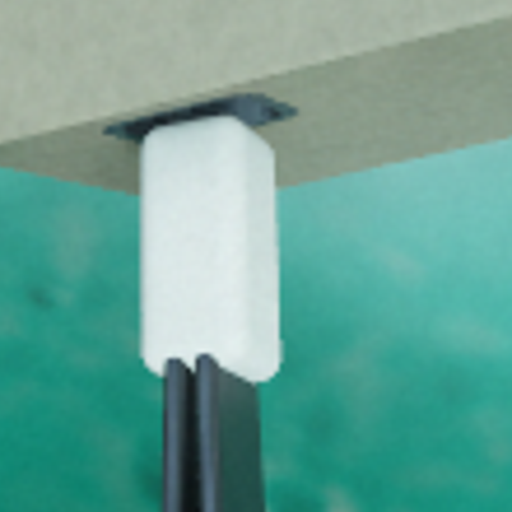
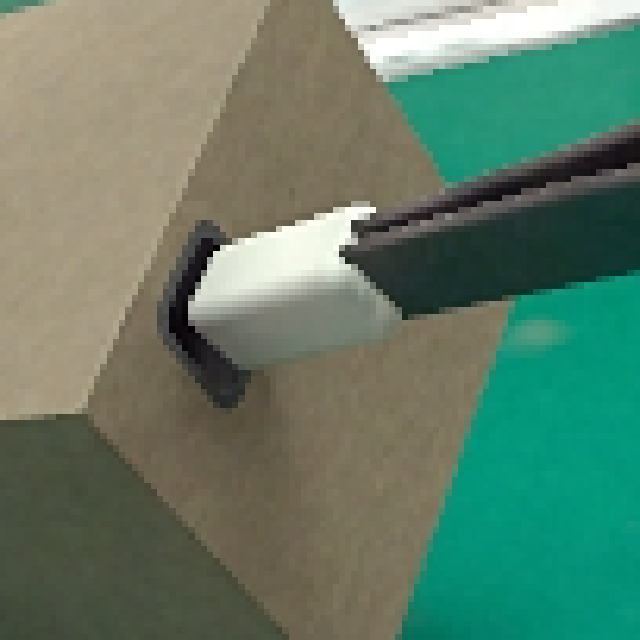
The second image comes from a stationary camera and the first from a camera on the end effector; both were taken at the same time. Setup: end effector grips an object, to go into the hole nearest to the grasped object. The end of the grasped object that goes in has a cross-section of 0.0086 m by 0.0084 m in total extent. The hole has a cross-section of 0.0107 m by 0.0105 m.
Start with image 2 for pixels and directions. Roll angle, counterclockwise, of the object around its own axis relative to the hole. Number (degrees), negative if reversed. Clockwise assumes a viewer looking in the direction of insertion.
1
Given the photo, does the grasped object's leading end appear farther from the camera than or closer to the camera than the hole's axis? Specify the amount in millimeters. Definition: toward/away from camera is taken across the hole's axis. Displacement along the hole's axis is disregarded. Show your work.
Image 2: leading end at (226, 311), hole at (216, 315)
Image 1: leading end at (208, 132), hole at (202, 121)
Let g be the gap along the axis, d the offset away from image 2's camera, and s the offset downward in image 2
s ≈ -0.2 mm
In image 2 it looks 0.9 mm out along the axis: 0.79 g + 0.61 d = 0.9
In image 1 it looks 0.3 mm across the axis (right is positive): 0.91 d - 0.42 s = 0.3
Solving: g = 1.0 mm, d = 0.2 mm
Answer: Farther, 0.2 mm
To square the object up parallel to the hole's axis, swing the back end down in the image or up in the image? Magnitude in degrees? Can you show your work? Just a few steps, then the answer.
Leading end at (226, 311)
30 mm back along its center line: (494, 239)
If it were straight, that would be at (545, 273)
The difference has a component of 39.9 px up in the image
At about 13.82 px/mm, that's 39.9 / 13.82 = 2.9 mm
Its back end leans asin(2.9 / 30) = 6° that way, so its leading end points down in the image
Answer: Down, 6°
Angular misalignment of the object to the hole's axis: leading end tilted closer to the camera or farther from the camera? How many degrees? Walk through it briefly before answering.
If it were straight, the object would be seen about 53° from end-on
It's seen about 42° from end-on
Its back end leans 53 - 42 = 11° closer to the camera, so its leading end points farther from the camera
Answer: Farther, 11°
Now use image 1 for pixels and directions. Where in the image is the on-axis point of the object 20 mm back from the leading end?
(212, 392)
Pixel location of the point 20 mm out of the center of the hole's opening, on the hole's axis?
(244, 382)
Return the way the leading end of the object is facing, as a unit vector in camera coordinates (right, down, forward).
[-0.01, -0.95, 0.33]
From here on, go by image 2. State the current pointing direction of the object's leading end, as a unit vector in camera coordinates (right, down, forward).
[-0.64, 0.05, 0.76]
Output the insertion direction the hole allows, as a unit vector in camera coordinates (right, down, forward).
[-0.79, 0.00, 0.61]
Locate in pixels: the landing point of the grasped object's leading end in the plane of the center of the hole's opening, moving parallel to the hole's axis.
(218, 312)
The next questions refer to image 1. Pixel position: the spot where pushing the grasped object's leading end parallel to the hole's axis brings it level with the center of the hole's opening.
(206, 120)
